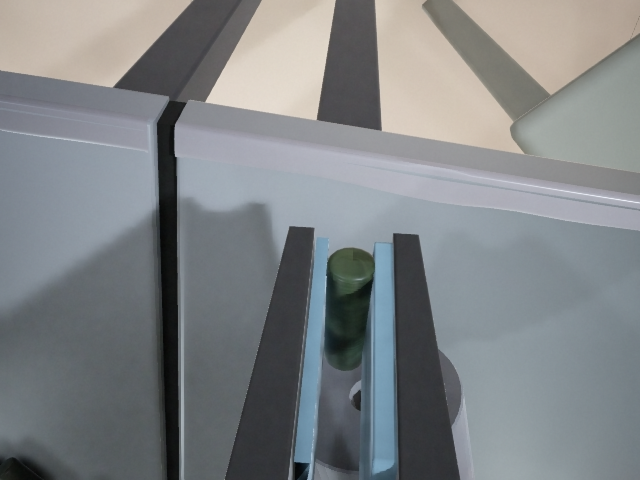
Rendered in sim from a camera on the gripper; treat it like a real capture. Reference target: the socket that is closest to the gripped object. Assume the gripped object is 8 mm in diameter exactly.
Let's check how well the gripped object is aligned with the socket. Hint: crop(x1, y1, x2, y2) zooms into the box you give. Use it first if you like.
crop(240, 230, 490, 480)
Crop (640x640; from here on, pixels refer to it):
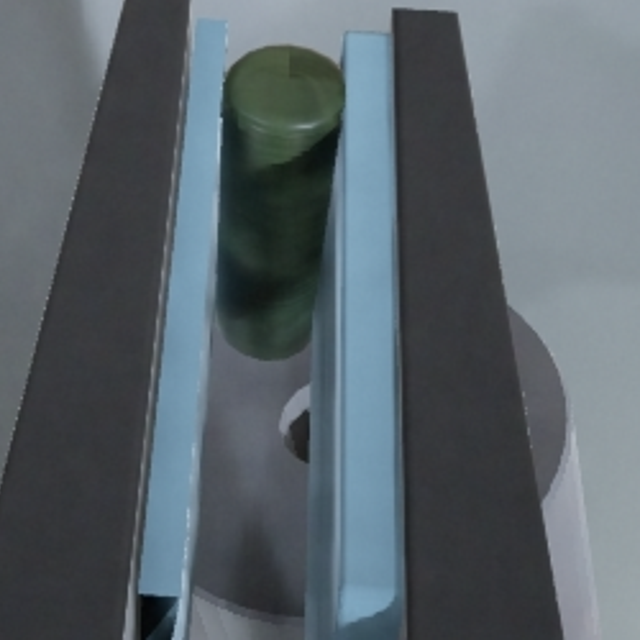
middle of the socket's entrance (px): (338, 419)
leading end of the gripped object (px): (266, 321)
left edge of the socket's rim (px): (280, 435)
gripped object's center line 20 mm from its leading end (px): (278, 193)
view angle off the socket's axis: 41.9 deg
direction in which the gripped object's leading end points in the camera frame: [-0.01, 0.59, 0.81]
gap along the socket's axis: 9 mm
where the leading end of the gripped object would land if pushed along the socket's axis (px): (287, 398)
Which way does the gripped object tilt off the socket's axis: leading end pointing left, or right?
left
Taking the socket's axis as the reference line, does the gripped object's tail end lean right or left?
right
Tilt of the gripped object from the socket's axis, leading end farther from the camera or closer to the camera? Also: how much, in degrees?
21.7 deg farther
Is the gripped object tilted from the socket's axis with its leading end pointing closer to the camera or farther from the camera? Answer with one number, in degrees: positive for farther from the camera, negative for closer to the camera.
21.7
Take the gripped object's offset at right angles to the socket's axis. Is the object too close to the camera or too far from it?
Too far
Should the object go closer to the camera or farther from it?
Closer
